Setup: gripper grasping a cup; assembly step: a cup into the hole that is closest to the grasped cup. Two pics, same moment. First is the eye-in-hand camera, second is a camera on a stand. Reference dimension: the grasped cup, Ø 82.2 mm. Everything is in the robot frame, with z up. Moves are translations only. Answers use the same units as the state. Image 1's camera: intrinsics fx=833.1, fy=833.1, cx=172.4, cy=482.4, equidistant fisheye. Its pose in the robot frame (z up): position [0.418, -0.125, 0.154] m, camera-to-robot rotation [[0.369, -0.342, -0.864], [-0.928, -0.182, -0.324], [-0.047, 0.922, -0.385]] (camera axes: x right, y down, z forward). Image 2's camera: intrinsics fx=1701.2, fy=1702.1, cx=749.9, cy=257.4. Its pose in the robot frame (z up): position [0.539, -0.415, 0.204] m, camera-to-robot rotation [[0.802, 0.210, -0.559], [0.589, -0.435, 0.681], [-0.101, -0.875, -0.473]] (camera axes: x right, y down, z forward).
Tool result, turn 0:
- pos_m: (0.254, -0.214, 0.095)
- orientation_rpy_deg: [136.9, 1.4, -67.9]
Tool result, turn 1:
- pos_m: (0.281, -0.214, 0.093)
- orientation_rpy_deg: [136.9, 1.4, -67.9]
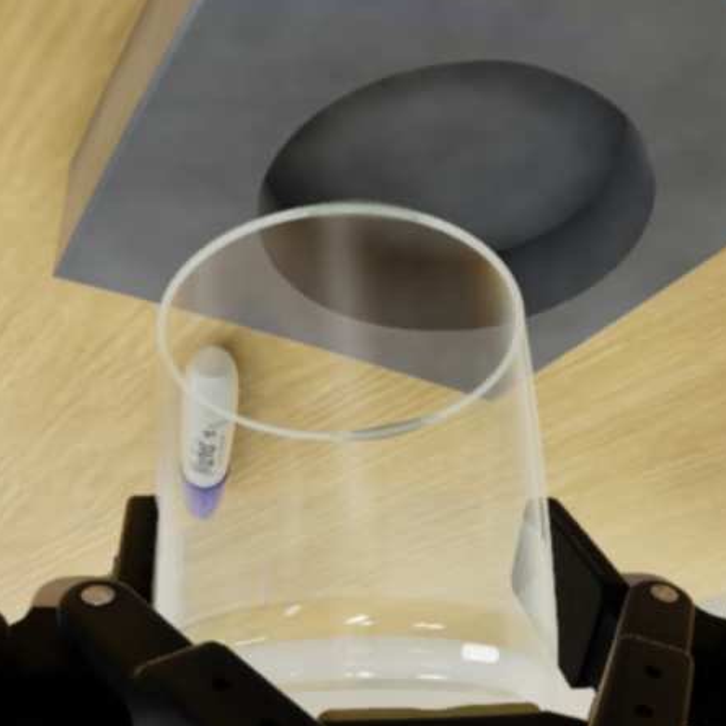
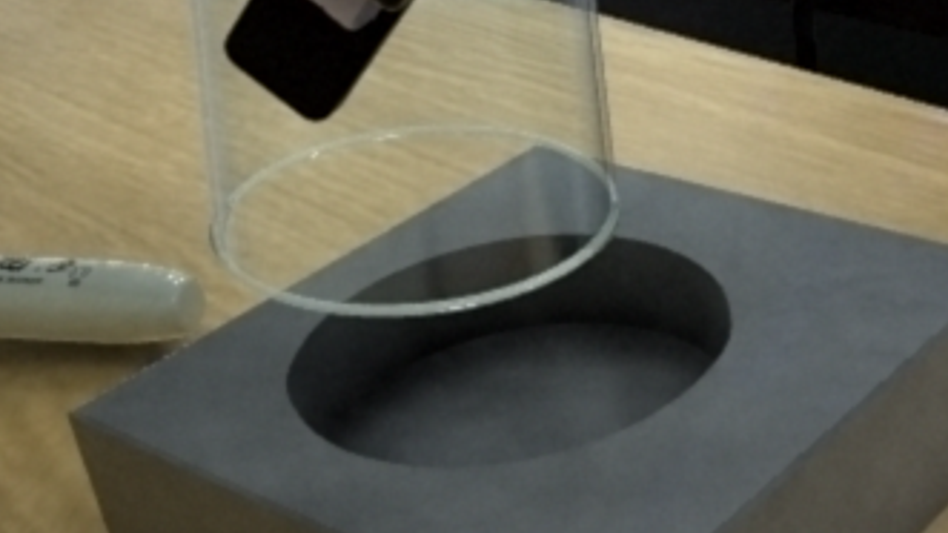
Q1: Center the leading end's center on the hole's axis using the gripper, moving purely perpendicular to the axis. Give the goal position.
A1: (0.314, -0.225, 0.093)
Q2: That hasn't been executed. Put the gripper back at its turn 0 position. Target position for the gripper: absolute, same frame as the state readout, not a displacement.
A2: (0.254, -0.214, 0.095)
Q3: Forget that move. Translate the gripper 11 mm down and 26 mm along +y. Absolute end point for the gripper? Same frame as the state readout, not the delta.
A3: (0.281, -0.188, 0.082)
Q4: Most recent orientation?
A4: [136.9, 1.4, -67.9]
